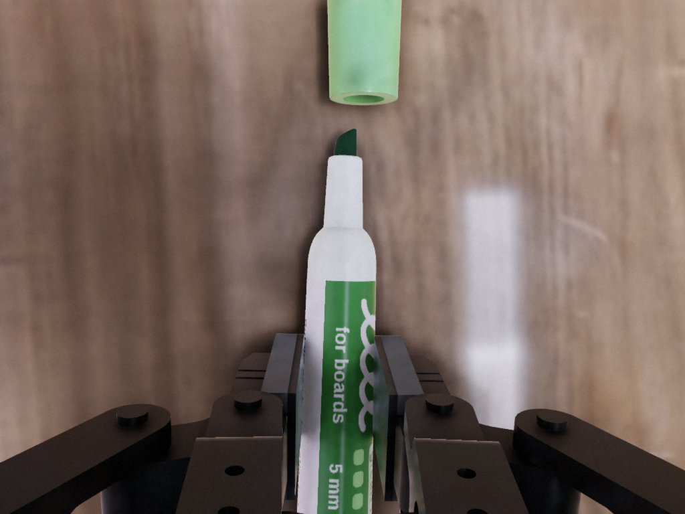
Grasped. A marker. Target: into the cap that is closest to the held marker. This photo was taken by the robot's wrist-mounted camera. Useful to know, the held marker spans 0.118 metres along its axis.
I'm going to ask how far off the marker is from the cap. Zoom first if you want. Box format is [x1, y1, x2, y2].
[200, 50, 450, 300]
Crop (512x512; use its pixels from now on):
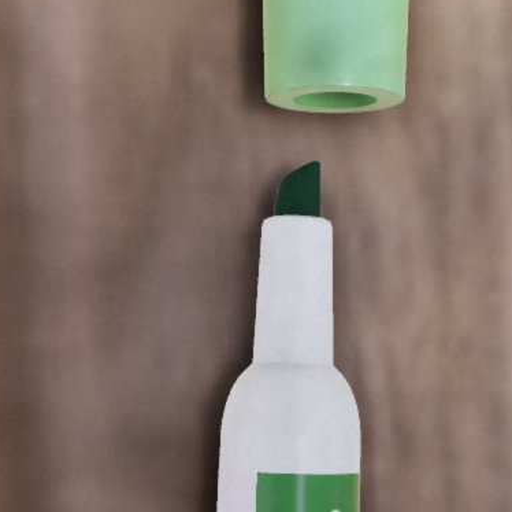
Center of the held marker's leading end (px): (306, 161)
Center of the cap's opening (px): (334, 100)
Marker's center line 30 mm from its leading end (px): (298, 425)
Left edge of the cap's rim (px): (291, 100)
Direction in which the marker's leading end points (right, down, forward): [0.03, -1.00, -0.02]
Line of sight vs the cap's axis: 79°
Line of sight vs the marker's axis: 80°
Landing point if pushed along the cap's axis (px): (306, 102)
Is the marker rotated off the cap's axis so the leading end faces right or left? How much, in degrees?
Right, 1°
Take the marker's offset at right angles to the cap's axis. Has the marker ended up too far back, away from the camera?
Yes
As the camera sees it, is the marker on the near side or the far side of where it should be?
the far side
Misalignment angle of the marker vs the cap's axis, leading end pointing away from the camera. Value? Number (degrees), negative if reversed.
1
